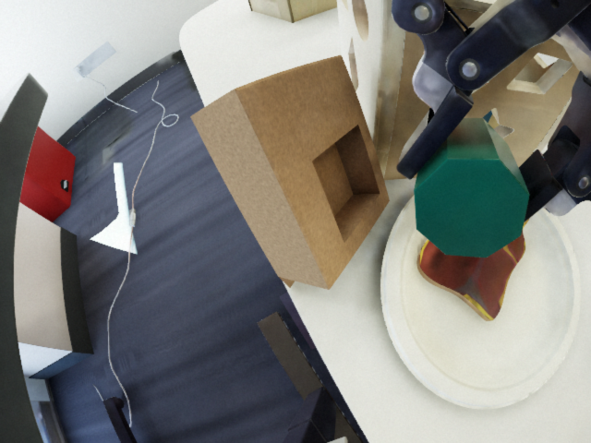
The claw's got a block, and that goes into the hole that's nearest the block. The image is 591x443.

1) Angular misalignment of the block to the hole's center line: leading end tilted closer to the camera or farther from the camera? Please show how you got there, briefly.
If it were straight, the block would be seen about 73° from end-on
It's seen about 83° from end-on
Its tail end leans 83 - 73 = 10° farther from the camera, so its leading end points closer to the camera
Answer: Closer
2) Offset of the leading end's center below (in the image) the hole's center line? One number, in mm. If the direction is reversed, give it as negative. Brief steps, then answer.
Leading end at x=421, y=181, hole at x=352, y=180
Gap along the axis ≈ 32.5 mm
Pushed straight in, it lands at x=351, y=183
Its miss has a component of 3.4 px down in the image
Scale that way ≈ 2.23 px/mm
Offset = 3.4 / 2.23 = 1.5 mm
Answer: 1.5
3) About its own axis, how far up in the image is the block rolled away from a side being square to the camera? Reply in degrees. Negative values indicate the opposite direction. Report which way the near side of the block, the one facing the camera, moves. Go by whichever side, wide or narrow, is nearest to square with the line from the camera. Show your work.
Across its leading end, its midline runs from x=419, y=159 to x=422, y=201
Square to the camera, that would run from x=420, y=157 to x=421, y=205
So it's rolled about 30° down in the image
Answer: -30
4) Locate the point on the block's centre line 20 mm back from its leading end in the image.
x=471, y=182
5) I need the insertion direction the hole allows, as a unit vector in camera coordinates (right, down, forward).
[-0.72, -0.04, 0.69]
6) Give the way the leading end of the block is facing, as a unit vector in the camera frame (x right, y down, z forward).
[-0.84, -0.05, 0.54]
